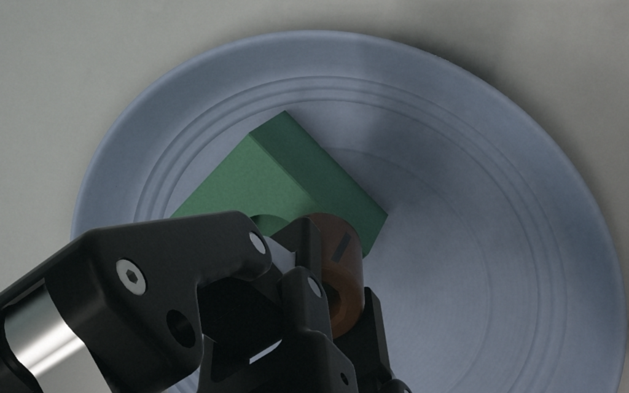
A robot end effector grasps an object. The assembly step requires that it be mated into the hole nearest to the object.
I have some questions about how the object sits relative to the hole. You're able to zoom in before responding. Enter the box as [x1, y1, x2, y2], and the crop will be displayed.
[190, 70, 480, 360]
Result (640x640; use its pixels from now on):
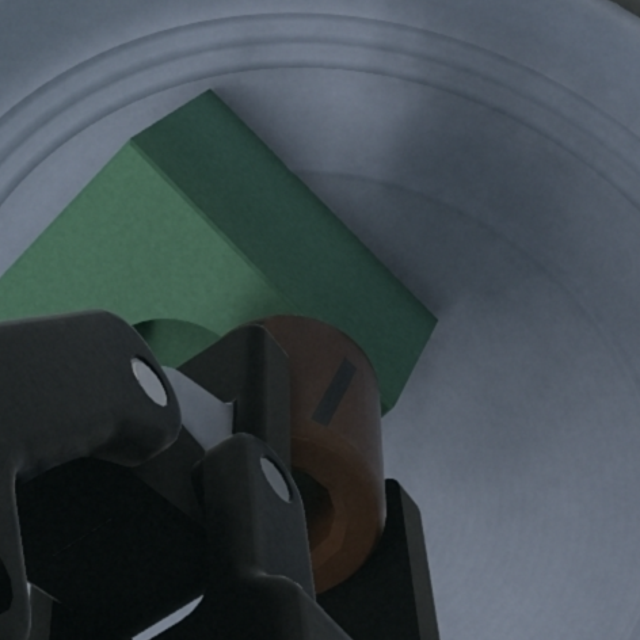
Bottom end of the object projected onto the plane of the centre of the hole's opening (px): (296, 376)
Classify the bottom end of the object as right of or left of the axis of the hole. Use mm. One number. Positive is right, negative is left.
18.4
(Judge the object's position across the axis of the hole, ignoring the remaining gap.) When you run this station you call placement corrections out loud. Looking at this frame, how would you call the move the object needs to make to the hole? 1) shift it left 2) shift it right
1
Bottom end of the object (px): (287, 390)
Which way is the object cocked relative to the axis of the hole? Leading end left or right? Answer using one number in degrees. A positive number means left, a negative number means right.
13.5
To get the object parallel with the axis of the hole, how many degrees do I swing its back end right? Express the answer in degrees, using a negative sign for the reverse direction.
-13.5
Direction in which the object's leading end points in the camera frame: [0.03, -0.43, 0.90]
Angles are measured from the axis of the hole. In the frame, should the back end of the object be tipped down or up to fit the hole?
up
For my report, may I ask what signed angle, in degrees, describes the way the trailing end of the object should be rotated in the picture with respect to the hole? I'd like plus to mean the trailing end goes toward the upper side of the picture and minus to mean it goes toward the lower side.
+7.0°
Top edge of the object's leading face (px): (287, 309)
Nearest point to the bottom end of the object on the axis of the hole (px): (163, 421)
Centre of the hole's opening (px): (175, 407)
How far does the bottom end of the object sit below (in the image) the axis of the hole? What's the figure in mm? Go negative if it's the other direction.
-6.9
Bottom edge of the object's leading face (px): (287, 466)
